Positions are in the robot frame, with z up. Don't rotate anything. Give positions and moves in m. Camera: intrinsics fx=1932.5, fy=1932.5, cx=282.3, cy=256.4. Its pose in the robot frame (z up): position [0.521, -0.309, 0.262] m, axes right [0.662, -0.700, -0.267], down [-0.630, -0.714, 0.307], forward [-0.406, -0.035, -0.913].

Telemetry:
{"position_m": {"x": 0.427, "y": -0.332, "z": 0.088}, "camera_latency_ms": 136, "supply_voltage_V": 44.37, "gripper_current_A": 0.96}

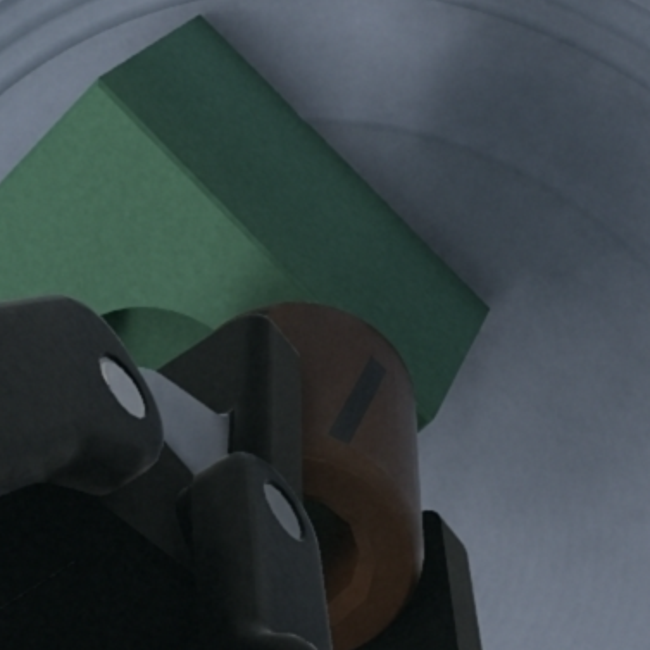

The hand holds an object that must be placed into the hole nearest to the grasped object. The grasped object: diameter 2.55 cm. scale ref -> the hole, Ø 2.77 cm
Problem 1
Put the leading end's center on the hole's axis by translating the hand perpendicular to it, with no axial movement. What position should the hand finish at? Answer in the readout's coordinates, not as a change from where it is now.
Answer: {"x": 0.409, "y": -0.323, "z": 0.088}
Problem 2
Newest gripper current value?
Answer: 0.96 A
